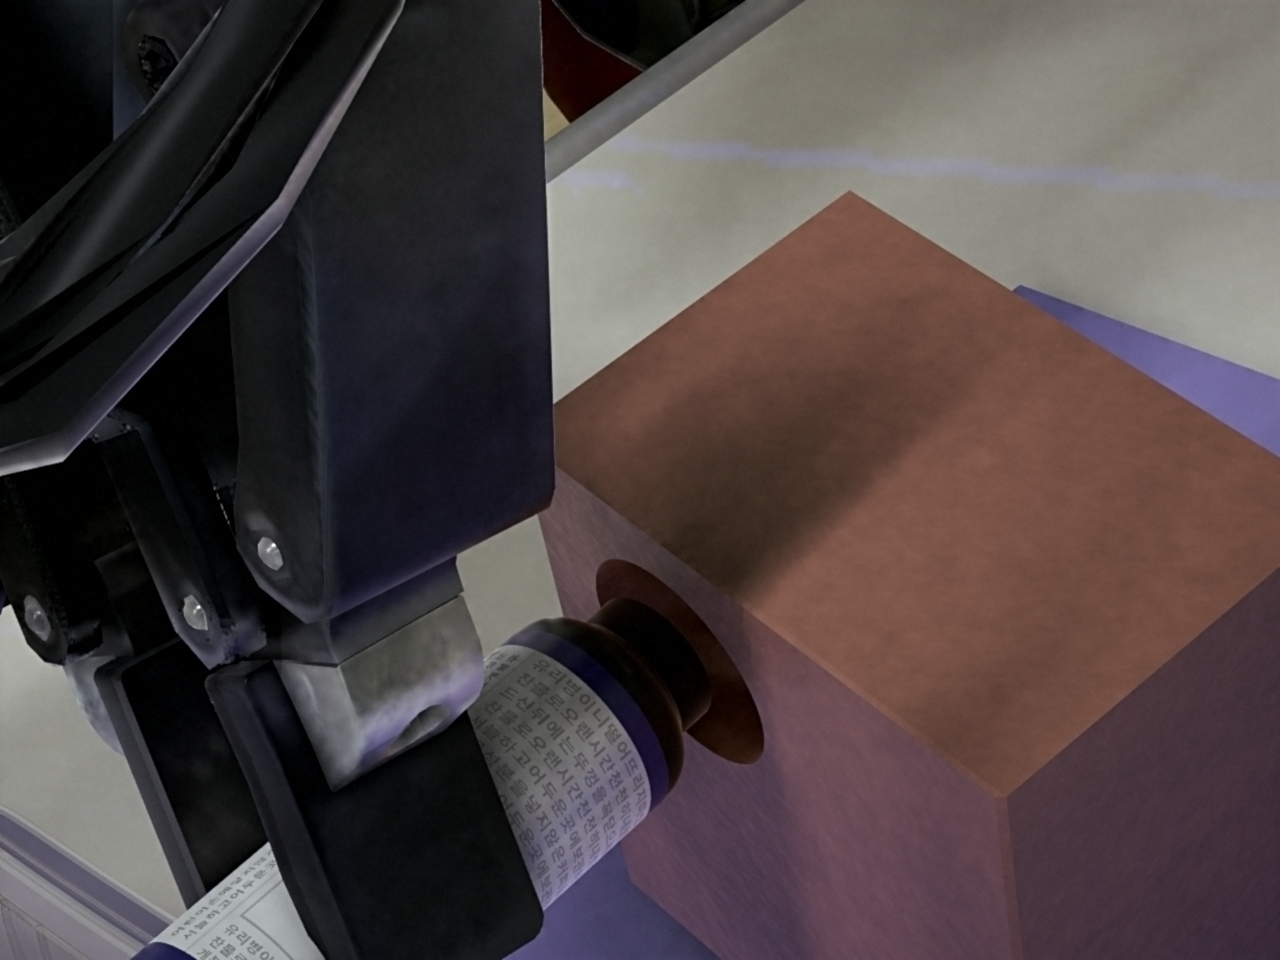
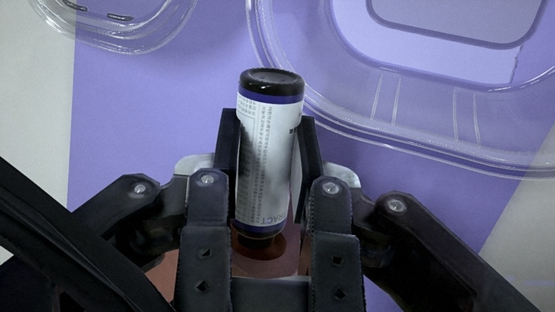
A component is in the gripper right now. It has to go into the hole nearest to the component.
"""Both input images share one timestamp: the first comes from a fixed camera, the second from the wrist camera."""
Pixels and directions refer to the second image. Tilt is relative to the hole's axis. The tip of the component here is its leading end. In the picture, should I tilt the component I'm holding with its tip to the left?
Yes
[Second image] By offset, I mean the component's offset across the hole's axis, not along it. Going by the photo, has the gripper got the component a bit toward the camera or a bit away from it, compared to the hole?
A bit toward the camera, 2.5 mm.
